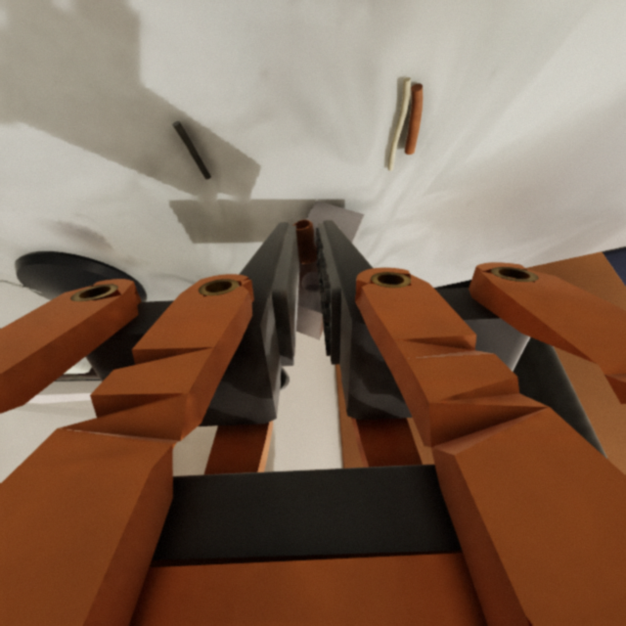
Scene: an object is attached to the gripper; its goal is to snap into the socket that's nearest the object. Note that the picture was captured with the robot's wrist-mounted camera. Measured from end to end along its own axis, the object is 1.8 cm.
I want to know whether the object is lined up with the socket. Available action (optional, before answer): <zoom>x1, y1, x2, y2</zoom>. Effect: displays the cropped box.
<zoom>250, 200, 370, 320</zoom>
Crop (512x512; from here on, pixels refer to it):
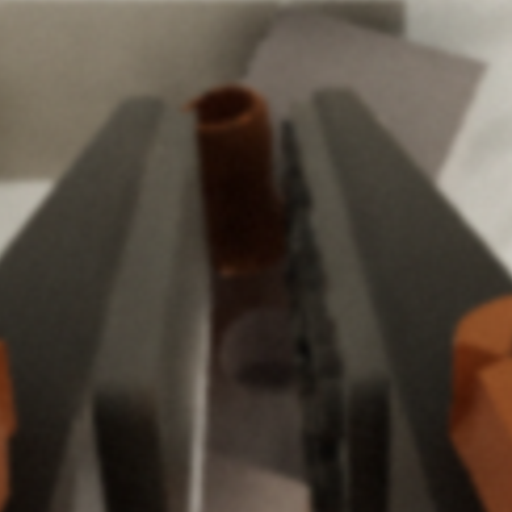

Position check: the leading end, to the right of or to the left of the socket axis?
Left

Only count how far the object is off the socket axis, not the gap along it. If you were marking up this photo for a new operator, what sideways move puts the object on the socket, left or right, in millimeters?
Right, 2.2 mm

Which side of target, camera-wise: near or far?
Far.

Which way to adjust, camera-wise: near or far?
Near.

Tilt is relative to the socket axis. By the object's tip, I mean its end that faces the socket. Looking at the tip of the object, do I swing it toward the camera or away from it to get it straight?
Away

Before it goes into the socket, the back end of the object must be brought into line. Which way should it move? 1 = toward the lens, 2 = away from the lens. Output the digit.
1

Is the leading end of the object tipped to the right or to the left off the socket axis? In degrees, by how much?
8° right

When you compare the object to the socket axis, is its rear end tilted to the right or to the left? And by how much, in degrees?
8° left

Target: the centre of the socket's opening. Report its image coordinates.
(271, 347)

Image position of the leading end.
(251, 255)

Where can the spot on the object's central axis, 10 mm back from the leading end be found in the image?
(235, 174)

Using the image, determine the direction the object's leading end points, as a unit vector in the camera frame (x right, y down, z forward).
[0.14, 0.63, 0.76]

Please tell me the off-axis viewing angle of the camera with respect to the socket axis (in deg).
34

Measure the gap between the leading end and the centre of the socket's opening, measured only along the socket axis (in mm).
3.7

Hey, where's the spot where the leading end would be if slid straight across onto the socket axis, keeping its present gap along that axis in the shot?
(271, 327)

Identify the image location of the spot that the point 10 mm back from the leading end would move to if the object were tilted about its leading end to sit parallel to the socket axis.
(250, 190)

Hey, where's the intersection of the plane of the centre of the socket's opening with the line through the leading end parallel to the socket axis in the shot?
(251, 276)
